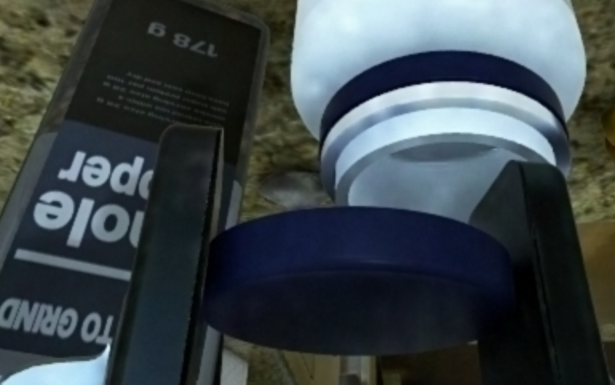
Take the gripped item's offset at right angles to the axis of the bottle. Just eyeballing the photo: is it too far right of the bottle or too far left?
It's too far left.
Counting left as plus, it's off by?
13 mm
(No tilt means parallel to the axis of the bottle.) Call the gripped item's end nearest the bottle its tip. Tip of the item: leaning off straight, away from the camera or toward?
Toward
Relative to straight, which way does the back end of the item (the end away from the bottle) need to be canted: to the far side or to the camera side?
Camera side
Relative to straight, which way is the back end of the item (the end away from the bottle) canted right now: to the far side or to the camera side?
Far side
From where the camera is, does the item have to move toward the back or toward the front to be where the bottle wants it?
back
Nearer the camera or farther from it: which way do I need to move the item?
Farther from it.
